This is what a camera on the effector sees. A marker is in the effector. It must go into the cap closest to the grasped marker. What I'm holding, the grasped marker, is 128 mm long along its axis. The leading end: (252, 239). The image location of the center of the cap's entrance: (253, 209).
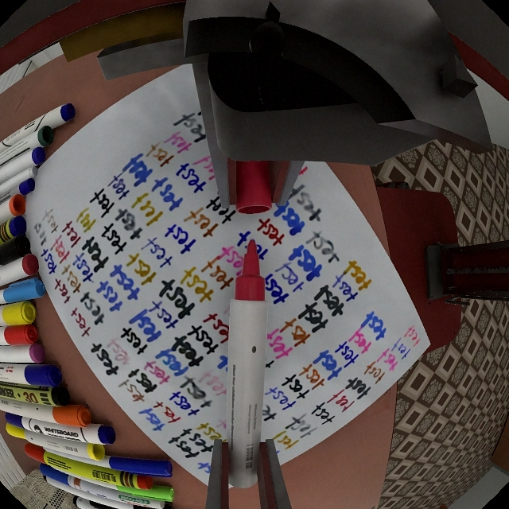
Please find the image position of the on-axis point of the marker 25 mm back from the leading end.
(249, 295)
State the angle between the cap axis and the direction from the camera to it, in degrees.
75.8
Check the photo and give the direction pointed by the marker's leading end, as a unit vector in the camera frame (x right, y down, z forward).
[0.05, -0.99, 0.16]
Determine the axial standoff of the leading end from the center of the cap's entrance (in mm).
13.1
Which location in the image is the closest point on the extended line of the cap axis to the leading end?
(256, 238)
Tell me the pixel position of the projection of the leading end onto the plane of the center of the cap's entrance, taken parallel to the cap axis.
(250, 211)
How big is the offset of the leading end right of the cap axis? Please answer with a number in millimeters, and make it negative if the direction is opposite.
-1.7
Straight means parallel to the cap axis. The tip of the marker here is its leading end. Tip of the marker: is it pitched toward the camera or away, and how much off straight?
Away, 6.0°
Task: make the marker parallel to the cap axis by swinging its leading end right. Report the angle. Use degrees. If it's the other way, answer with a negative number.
-6.7
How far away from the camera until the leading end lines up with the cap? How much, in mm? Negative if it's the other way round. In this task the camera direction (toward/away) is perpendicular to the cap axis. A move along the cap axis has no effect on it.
-1.5
